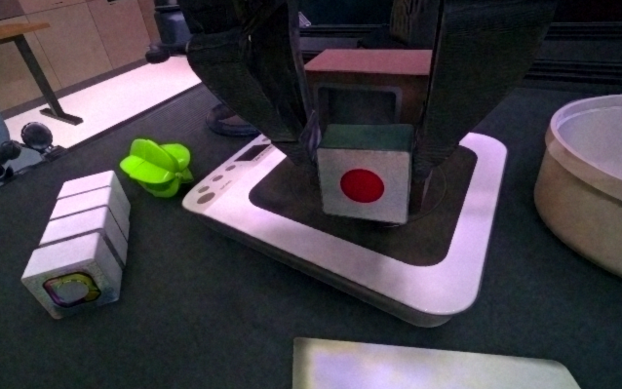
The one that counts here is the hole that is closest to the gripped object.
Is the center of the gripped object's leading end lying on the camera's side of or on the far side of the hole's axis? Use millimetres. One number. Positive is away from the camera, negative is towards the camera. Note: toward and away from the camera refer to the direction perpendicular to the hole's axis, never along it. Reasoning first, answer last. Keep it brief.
Leading end at (369, 159), hole at (354, 125)
Gap along the axis ≈ 13.4 mm
Pushed straight in, it lands at (377, 145)
Its miss has a component of 5.2 px away from the camera
Scale that way ≈ 1.71 px/mm
Offset = 5.2 / 1.71 = 3.0 mm
Answer: +3.0
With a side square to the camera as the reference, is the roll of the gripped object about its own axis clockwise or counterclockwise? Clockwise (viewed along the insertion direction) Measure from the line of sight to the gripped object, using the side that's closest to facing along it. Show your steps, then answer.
Across its leading end, its midline runs from (330, 157) to (412, 161)
Square to the camera, that would run from (330, 149) to (410, 168)
So it's rolled about 13° counterclockwise
Answer: counterclockwise
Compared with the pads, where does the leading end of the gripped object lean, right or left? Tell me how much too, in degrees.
0°
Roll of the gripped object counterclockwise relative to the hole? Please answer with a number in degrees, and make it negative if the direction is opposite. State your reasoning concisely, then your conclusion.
Across its leading end, its midline runs from (330, 157) to (412, 161)
Matched to the hole, that would run from (330, 155) to (412, 163)
So it's rolled about 3° counterclockwise
Answer: +3
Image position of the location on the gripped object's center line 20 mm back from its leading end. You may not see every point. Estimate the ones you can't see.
(362, 184)
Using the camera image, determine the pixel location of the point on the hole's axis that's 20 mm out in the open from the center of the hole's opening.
(339, 144)
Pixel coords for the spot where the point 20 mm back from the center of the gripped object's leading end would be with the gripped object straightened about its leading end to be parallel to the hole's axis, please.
(355, 182)
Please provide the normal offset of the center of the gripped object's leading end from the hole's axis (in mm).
15.3 mm
